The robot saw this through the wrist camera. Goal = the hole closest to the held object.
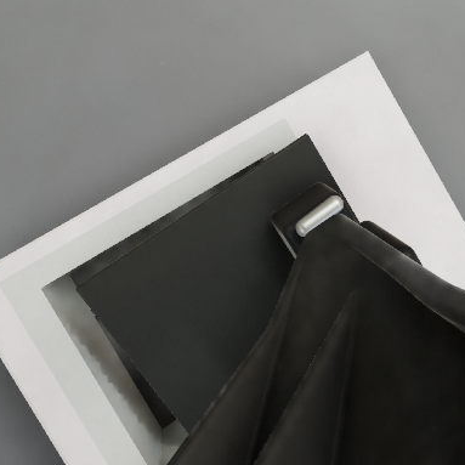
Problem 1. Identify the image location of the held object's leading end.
[254, 291]

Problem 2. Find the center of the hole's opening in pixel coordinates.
[217, 309]

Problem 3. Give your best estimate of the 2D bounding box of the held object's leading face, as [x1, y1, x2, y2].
[75, 132, 401, 449]

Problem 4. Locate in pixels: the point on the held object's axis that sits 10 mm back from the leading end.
[263, 305]

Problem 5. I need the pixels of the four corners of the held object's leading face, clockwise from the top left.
[75, 286], [305, 132], [401, 294], [202, 449]

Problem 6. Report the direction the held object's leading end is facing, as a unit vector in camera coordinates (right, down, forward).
[-0.33, -0.10, 0.94]

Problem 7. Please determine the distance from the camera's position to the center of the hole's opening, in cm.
17.5 cm

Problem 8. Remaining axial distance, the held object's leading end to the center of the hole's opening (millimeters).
Can't tell exactly when looking along the axis: about 4 to 22 mm. A side view would settle it.

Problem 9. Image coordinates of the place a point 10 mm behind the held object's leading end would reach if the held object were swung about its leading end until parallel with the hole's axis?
[258, 299]

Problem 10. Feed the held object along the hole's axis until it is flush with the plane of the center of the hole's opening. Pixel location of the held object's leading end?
[251, 285]

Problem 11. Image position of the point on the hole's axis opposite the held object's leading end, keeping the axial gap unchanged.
[219, 316]

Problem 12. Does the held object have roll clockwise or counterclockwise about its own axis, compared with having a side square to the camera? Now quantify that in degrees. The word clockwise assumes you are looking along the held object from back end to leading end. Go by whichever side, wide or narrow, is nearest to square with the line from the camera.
4 degrees counterclockwise

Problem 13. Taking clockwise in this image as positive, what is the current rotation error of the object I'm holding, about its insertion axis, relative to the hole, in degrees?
-3°

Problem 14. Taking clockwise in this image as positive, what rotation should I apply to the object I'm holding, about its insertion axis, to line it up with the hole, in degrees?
+3°

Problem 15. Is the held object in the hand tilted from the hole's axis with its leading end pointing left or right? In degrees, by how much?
7 degrees left

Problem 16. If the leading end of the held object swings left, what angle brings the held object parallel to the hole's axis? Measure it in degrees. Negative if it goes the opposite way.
-7

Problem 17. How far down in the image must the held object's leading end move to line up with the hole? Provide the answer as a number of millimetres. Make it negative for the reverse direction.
6.3

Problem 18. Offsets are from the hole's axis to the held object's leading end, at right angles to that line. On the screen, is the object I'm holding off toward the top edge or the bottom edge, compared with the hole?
top

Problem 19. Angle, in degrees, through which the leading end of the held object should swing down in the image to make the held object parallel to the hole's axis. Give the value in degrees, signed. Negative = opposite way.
10

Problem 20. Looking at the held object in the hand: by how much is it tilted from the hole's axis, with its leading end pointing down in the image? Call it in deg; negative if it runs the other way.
-10
